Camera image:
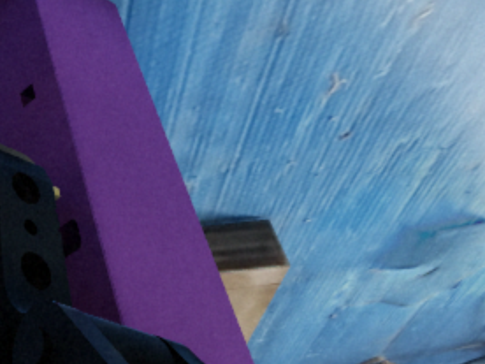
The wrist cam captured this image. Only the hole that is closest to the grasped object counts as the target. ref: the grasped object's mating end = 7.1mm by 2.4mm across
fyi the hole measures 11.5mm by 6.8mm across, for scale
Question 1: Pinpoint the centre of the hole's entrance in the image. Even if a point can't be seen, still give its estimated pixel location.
x=60, y=243
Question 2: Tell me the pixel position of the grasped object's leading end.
x=53, y=199
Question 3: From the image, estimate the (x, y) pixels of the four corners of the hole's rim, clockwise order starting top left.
x=39, y=241, x=75, y=216, x=82, y=246, x=45, y=270
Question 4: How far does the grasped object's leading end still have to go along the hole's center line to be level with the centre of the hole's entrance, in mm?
2 mm
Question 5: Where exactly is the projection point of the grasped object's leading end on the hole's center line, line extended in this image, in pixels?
x=54, y=241
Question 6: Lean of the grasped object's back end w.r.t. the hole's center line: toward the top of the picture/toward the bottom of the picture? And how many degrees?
2° down
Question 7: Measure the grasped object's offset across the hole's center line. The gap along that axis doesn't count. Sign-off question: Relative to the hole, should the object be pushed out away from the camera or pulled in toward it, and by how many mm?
In toward the camera, 4 mm
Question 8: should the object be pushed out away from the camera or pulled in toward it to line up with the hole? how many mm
pulled in toward the camera, 4 mm
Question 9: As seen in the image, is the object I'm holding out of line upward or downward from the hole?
upward
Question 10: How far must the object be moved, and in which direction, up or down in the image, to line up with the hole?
8 mm down
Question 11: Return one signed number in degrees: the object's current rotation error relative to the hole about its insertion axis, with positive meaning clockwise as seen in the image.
9
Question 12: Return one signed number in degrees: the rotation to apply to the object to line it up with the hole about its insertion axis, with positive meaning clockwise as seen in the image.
-9
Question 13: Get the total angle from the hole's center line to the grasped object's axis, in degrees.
4
